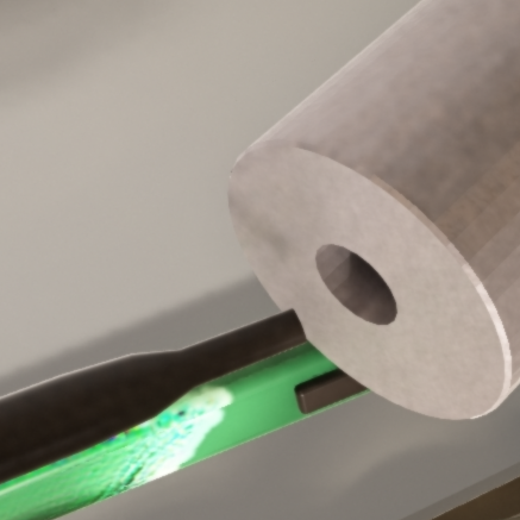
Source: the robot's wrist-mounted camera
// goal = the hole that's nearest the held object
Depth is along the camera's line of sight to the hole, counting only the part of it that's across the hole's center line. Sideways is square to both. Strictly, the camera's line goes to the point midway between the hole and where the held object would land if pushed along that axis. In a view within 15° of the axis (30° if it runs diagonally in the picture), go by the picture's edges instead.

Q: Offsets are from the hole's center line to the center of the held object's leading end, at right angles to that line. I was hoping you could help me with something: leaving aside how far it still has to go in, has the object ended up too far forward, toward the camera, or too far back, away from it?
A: back
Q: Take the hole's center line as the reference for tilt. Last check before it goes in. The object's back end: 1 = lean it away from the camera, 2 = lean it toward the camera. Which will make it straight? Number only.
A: 2
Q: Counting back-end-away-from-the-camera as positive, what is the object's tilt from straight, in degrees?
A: 17 degrees
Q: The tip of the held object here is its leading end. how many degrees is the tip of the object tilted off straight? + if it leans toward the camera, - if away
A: +17°
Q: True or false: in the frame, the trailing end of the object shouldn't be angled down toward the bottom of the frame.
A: False
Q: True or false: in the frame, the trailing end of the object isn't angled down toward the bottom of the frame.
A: True
